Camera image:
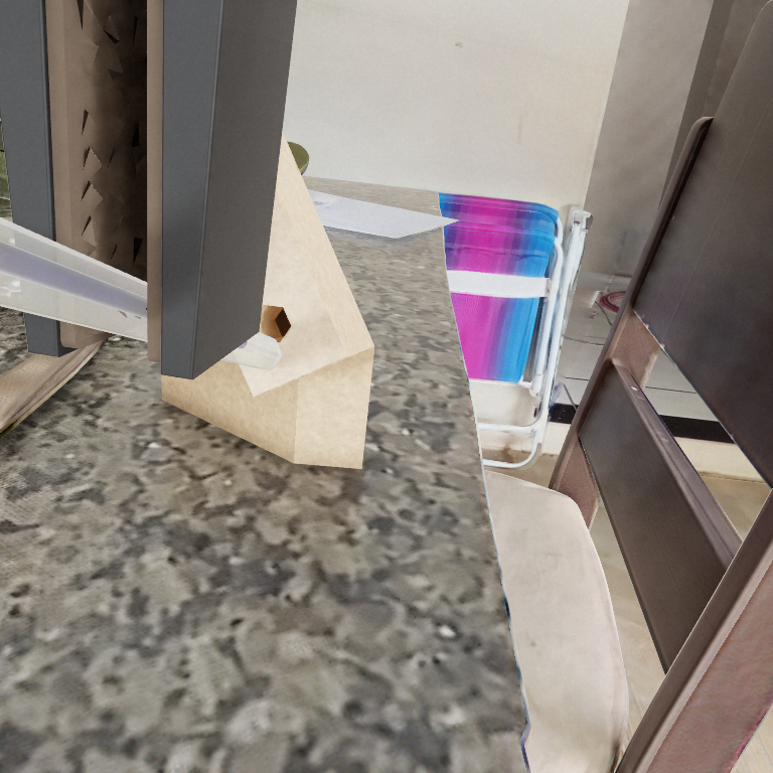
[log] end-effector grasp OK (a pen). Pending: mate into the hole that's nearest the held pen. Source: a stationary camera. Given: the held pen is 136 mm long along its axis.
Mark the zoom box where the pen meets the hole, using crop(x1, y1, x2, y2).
crop(200, 250, 370, 420)
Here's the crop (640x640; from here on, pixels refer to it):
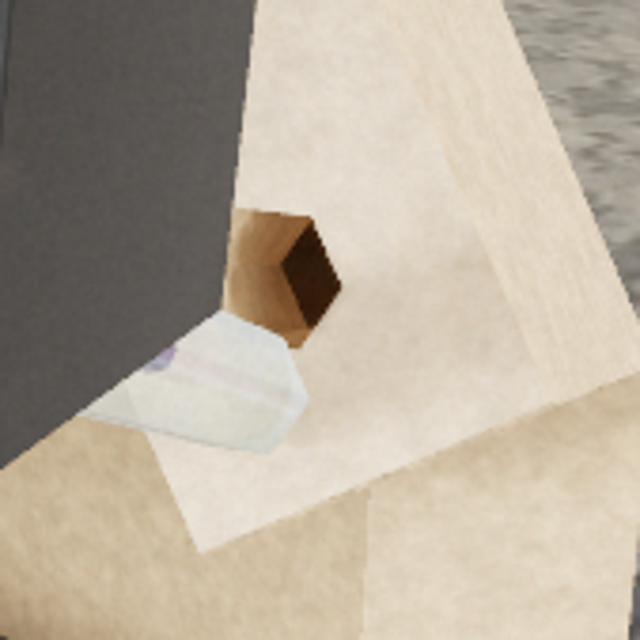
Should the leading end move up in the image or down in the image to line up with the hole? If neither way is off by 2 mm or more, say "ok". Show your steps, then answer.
Leading end at (245, 392), hole at (268, 279)
Gap along the axis ≈ 2.2 mm
Pushed straight in, it lands at (256, 389)
Its miss has a component of 107.6 px down in the image
Scale that way ≈ 16.48 px/mm
Offset = 107.6 / 16.48 = 6.5 mm
Answer: up
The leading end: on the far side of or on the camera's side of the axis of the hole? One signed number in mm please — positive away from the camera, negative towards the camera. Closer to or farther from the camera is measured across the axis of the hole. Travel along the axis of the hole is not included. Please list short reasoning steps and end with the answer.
Leading end at (245, 392), hole at (268, 279)
Gap along the axis ≈ 2.2 mm
Pushed straight in, it lands at (256, 389)
Its miss has a component of 30.4 px away from the camera
Scale that way ≈ 15.86 px/mm
Offset = 30.4 / 15.86 = 1.9 mm
Answer: 1.9
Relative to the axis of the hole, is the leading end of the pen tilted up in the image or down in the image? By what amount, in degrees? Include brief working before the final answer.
Leading end at (245, 392)
10 mm back along its center line: (198, 376)
If it were straight, that would be at (191, 404)
The difference has a component of 26.4 px up in the image
At about 17.8 px/mm, that's 26.4 / 17.8 = 1.5 mm
Its tail end leans asin(1.5 / 10) = 9° that way, so its leading end points down in the image
Answer: down, 9°
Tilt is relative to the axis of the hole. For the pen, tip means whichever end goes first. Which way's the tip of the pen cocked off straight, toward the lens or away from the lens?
Away
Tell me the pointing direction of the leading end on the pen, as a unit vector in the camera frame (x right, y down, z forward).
[0.08, 0.04, 1.00]
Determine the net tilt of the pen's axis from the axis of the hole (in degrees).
9°
